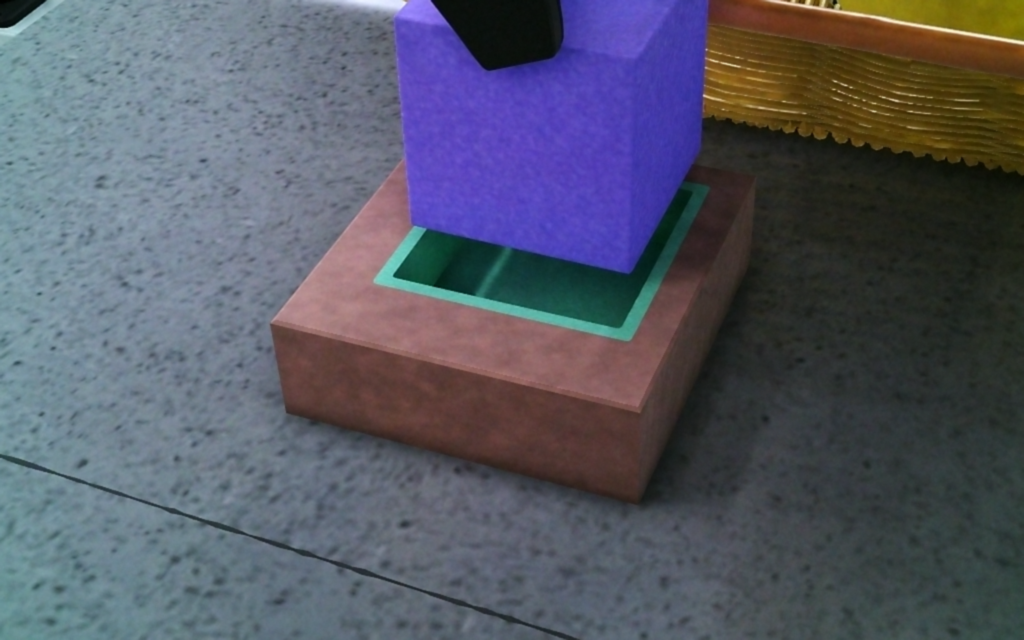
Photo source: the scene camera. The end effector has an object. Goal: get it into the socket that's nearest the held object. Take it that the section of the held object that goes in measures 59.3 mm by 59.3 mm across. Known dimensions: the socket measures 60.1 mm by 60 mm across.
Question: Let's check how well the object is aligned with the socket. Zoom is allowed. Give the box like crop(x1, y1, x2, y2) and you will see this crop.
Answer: crop(290, 0, 900, 610)
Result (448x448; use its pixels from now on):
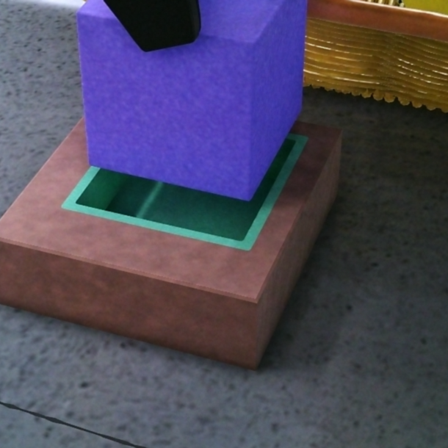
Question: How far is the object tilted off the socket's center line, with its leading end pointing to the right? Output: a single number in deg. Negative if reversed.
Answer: -0.6
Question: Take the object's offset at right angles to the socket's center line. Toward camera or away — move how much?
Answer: 15.2 mm toward the camera.
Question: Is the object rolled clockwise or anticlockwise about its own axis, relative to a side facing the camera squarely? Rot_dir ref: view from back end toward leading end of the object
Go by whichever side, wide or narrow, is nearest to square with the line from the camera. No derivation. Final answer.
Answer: clockwise
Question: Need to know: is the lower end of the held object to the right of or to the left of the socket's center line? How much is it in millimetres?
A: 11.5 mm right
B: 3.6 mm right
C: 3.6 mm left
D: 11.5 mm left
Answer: B
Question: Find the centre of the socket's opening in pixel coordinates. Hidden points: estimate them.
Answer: x=189, y=171
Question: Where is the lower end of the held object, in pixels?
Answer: x=198, y=137
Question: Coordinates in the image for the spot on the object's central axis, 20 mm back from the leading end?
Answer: x=197, y=89
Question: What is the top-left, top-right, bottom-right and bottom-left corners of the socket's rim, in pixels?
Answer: x=143, y=110, x=297, y=140, x=242, y=241, x=74, y=203
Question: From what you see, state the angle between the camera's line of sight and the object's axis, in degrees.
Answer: 55.5 degrees
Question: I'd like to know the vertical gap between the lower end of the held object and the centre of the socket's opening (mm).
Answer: 3.6 mm
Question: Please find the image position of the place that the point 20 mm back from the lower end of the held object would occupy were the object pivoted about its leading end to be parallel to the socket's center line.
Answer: x=197, y=89
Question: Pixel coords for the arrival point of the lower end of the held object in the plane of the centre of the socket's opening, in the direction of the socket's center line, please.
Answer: x=198, y=145
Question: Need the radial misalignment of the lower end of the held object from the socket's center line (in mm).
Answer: 15.6 mm
